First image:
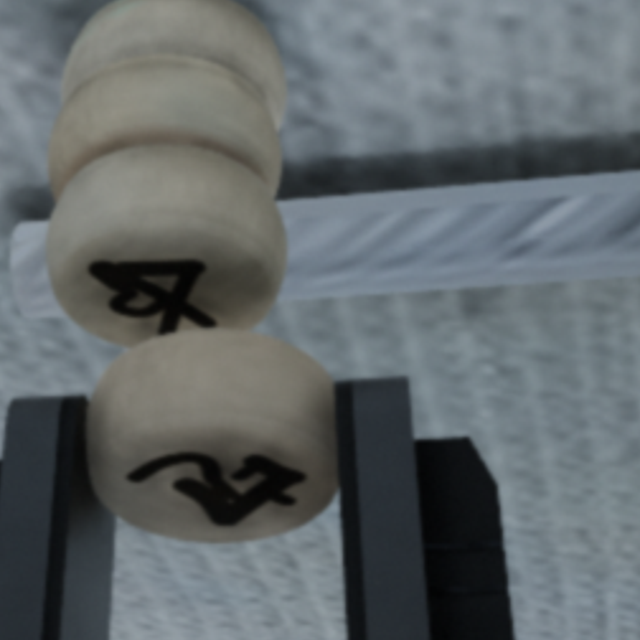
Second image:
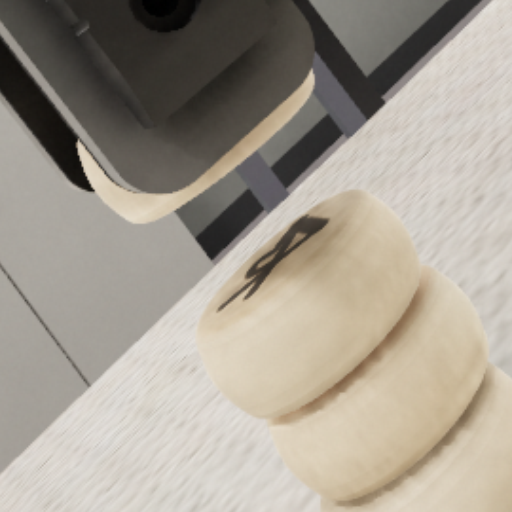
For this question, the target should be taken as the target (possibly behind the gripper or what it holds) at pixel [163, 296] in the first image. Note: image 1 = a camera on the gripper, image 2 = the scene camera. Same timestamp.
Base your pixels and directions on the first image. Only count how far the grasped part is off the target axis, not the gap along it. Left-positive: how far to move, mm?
6 mm
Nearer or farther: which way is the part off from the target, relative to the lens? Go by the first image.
Nearer
